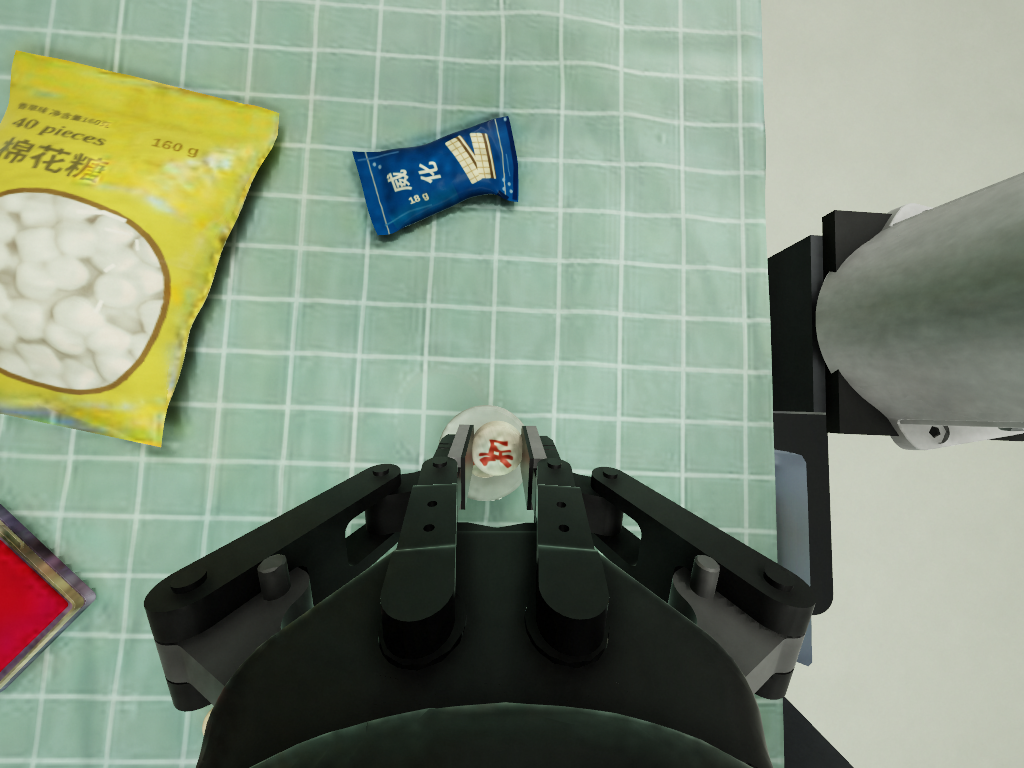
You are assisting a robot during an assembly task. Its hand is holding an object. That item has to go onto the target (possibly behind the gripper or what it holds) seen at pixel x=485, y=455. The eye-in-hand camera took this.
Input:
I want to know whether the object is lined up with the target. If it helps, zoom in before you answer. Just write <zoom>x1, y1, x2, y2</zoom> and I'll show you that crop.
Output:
<zoom>420, 330, 570, 480</zoom>
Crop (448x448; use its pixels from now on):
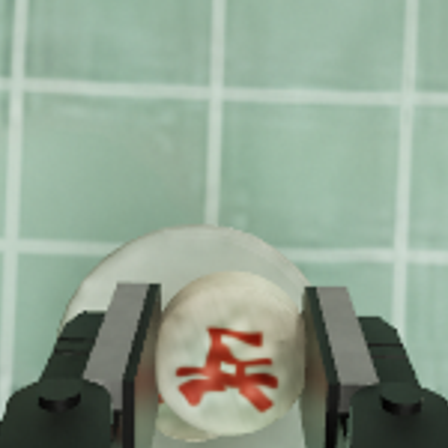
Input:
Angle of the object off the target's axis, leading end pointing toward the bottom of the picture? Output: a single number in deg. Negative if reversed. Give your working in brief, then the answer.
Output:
Leading end at [231, 340]
10 mm back along its center line: [230, 364]
If it were straight, that would be at [230, 347]
The difference has a component of 17.3 px toward the bottom of the picture
At about 6.48 px/mm, that's 17.3 / 6.48 = 2.7 mm
Its rear end leans asin(2.7 / 10) = 16° that way, so its leading end points toward the top of the picture
Final answer: -16
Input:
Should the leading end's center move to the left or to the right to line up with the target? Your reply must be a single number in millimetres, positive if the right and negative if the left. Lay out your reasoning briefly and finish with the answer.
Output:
Leading end at [231, 340], target at [195, 374]
Gap along the axis ≈ 17.7 mm
Pushed straight on, it lands at [232, 328]
Its miss has a component of 36.8 px to the right
Scale that way ≈ 5.43 px/mm
Offset = 36.8 / 5.43 = 6.8 mm
Final answer: -6.8
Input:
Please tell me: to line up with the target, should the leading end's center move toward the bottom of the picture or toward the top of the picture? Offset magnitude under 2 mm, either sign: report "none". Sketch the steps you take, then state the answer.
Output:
Leading end at [231, 340], target at [195, 374]
Gap along the axis ≈ 17.7 mm
Pushed straight on, it lands at [232, 328]
Its miss has a component of 45.6 px toward the top of the picture
Scale that way ≈ 5.48 px/mm
Offset = 45.6 / 5.48 = 8.3 mm
Final answer: Down
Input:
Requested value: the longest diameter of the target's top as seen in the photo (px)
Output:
137 px
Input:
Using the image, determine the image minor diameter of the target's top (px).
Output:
133 px
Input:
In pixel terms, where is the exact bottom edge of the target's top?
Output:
[194, 443]
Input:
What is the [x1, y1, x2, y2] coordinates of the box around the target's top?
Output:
[127, 306, 261, 441]
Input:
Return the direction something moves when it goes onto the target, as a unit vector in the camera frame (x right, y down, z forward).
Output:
[-0.04, 0.06, 1.00]
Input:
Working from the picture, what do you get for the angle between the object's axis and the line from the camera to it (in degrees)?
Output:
22°
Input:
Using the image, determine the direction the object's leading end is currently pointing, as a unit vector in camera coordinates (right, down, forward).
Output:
[-0.04, -0.20, 0.98]
